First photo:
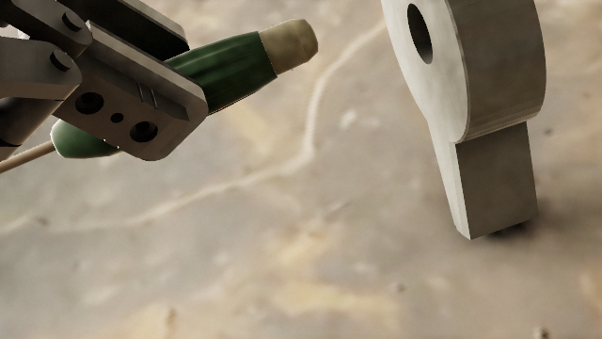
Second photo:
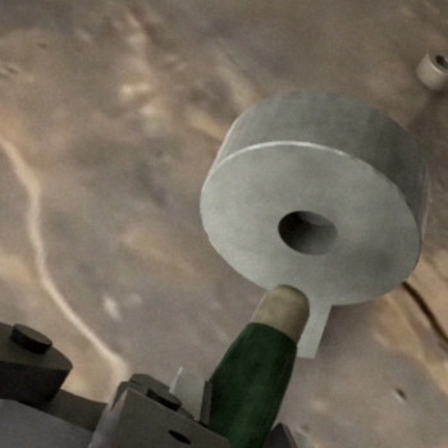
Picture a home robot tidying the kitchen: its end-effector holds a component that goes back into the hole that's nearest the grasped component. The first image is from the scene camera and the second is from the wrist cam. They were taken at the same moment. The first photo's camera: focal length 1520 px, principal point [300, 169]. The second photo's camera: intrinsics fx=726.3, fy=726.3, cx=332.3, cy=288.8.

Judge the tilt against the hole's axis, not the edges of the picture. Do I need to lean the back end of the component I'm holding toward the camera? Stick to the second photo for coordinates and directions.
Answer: Yes.
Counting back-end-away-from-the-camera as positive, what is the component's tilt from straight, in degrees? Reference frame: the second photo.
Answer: 10 degrees
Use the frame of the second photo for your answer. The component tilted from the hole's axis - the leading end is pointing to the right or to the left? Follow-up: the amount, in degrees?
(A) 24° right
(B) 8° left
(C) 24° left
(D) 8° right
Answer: D
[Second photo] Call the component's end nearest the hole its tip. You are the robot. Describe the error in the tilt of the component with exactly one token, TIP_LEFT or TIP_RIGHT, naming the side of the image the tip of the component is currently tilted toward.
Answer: TIP_RIGHT
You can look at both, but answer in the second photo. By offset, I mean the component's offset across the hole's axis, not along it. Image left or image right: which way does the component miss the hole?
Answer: Image right
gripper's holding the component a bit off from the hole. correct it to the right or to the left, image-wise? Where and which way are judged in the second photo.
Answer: to the left
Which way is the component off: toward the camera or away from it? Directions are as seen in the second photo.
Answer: Toward the camera, 9.1 mm.
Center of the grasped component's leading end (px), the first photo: [315, 33]
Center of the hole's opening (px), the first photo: [419, 34]
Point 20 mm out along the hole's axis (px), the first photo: [345, 57]
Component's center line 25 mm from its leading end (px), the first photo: [220, 74]
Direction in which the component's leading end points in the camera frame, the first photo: [0.92, -0.39, -0.03]
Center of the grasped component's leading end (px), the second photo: [293, 292]
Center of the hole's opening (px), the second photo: [308, 233]
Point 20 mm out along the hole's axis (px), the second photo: [289, 293]
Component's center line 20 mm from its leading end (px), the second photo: [256, 369]
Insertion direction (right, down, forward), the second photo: [0.20, -0.75, 0.63]
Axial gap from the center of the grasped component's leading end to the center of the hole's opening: 26.4 mm
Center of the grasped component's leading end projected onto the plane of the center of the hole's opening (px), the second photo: [318, 210]
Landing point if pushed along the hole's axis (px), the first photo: [415, 2]
